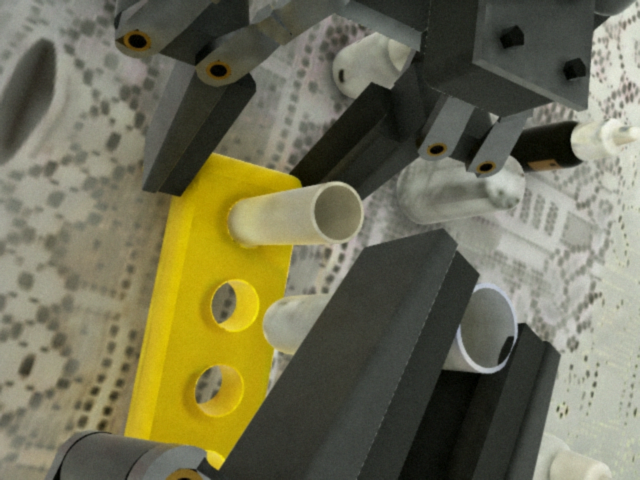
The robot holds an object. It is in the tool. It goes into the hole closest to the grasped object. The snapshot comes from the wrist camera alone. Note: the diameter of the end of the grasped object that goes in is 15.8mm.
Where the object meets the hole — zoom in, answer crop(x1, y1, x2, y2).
crop(170, 250, 310, 390)
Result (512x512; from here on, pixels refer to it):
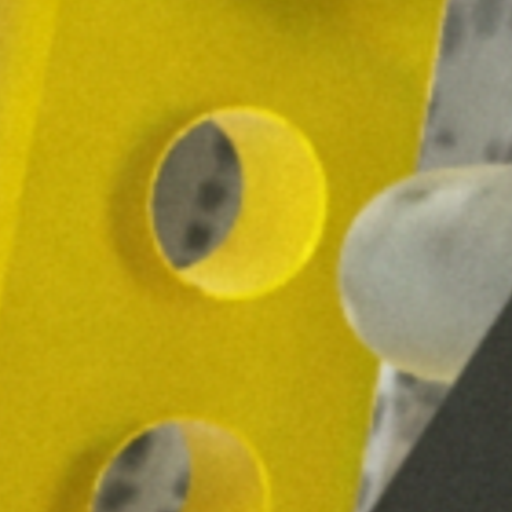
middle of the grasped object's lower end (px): (404, 274)
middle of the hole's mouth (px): (239, 203)
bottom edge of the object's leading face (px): (390, 359)
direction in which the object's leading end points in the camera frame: [-0.56, 0.10, 0.82]
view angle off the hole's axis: 23.6 deg
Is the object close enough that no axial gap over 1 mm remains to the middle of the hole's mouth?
no
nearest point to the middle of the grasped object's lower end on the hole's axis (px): (392, 233)
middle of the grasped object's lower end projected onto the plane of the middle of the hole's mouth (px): (249, 238)
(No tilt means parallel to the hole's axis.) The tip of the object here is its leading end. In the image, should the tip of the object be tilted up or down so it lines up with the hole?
up
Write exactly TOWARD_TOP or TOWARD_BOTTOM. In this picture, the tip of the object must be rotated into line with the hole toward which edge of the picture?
TOWARD_TOP
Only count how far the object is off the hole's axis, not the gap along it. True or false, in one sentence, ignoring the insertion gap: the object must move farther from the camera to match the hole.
False, it must not move farther from the camera.
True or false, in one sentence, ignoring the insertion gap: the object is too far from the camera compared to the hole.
True, it is too far from the camera.
